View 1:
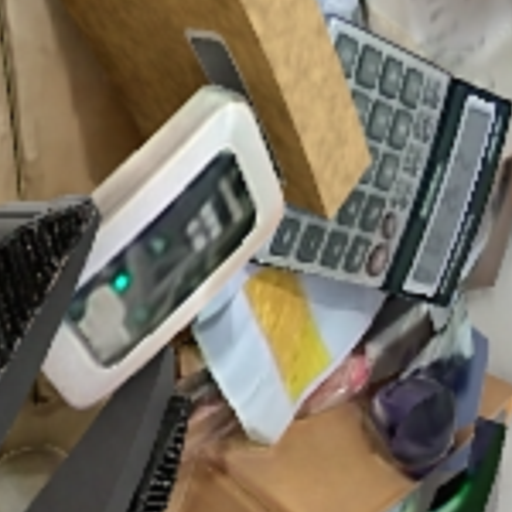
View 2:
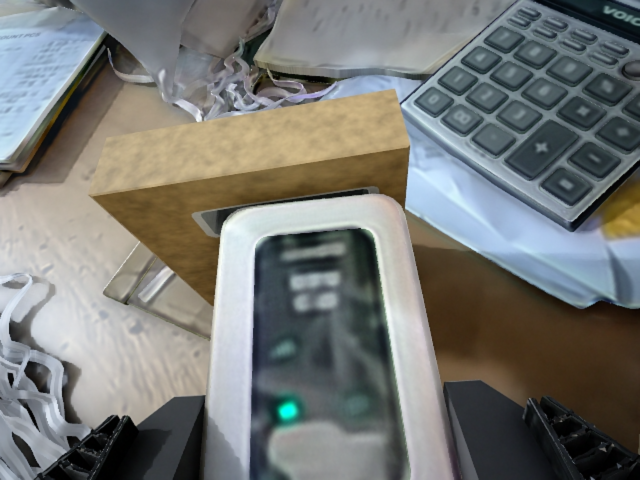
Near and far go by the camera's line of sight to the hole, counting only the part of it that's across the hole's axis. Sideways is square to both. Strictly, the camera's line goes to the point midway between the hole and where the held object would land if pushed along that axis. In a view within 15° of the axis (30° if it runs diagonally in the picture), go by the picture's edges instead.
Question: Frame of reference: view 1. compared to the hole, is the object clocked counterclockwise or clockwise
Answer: clockwise
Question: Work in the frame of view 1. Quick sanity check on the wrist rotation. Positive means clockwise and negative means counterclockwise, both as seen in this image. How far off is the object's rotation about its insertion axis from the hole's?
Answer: 1.8°
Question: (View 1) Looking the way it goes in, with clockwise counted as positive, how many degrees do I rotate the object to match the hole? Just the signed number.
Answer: -1.8
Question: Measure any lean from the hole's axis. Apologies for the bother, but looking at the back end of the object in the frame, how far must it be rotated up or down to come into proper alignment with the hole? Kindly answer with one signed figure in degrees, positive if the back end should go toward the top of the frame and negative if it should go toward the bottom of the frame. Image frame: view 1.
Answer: -2.8°
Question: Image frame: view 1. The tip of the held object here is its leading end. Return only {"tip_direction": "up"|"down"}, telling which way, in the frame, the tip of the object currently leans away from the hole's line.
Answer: {"tip_direction": "down"}
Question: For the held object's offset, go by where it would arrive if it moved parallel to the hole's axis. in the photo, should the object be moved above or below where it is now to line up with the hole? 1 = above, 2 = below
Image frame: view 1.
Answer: 1
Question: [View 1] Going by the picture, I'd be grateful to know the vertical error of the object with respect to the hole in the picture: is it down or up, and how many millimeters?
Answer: Down, 11.5 mm
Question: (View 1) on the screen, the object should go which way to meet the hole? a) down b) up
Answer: b
